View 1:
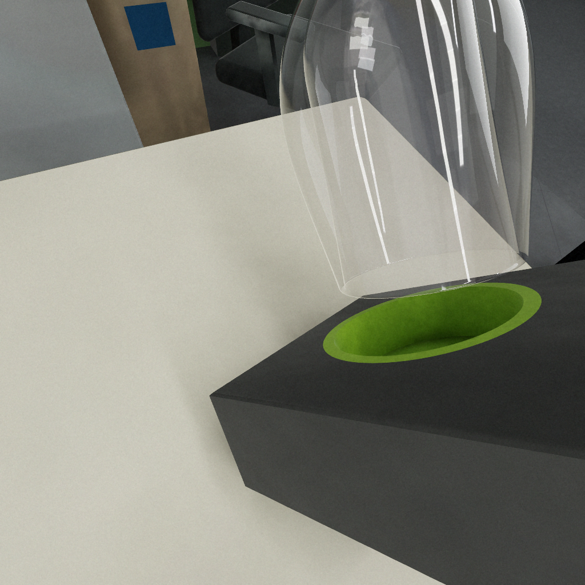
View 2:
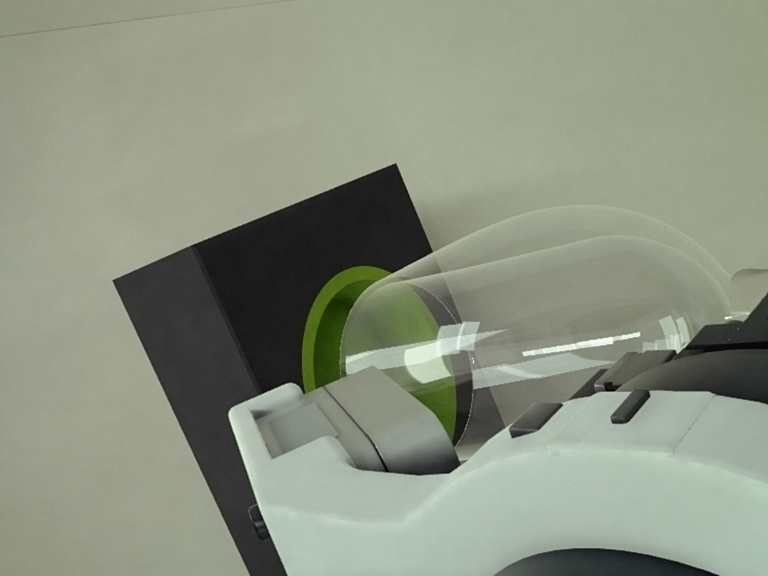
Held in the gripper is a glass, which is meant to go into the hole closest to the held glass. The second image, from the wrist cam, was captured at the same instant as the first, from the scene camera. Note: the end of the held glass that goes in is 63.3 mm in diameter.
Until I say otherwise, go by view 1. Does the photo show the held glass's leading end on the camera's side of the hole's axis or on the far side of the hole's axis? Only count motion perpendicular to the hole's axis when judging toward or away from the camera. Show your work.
View 1: leading end at x=423, y=271, hole at x=418, y=316
View 2: leading end at x=412, y=372, hole at x=386, y=378
Let g be the gap along the axis, d the offset away from view 1's camera, and s the offset to the right in view 1
s ≈ 6.0 mm
In view 1 it looks 14.0 mm out along the axis: 0.95 g + 0.3 d - 0.01 s = 14.0
In view 2 it looks -0.1 mm across the axis (down is positive): 0.74 d + 0.67 s = -0.1
Solving: g = 16.6 mm, d = -5.6 mm
=> camera's side
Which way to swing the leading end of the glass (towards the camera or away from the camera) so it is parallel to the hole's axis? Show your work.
Leading end at x=423, y=271
50 mm back along its center line: x=394, y=115
If it were straight, that would be at x=380, y=122
The difference has a component of 1.7 px towards the camera
At about 0.87 px/mm, that's 1.7 / 0.87 = 2.0 mm
Its back end leans asin(2.0 / 50) = 2° that way, so its leading end points away from the camera
=> towards
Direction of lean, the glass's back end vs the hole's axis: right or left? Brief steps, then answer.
Leading end at x=423, y=271
50 mm back along its center line: x=394, y=115
If it were straight, that would be at x=380, y=122
The difference has a component of 15.3 px right
At about 3.52 px/mm, that's 15.3 / 3.52 = 4.3 mm
Its back end leans asin(4.3 / 50) = 5° that way, so its leading end points left
=> right
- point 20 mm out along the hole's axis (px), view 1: x=402, y=264
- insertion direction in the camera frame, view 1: [0.33, 0.94, 0.12]
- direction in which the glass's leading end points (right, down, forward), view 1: [0.26, 0.95, 0.19]
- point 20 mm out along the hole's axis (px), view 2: x=437, y=367
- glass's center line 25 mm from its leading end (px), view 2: x=478, y=360
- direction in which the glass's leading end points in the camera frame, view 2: [-0.70, 0.20, 0.68]
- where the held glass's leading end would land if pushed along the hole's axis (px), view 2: x=370, y=382
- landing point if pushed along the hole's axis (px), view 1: x=437, y=317
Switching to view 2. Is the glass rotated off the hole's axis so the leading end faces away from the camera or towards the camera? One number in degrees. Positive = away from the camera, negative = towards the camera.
5
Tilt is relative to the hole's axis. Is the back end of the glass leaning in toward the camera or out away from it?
toward
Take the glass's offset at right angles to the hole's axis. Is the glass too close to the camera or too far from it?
Too close
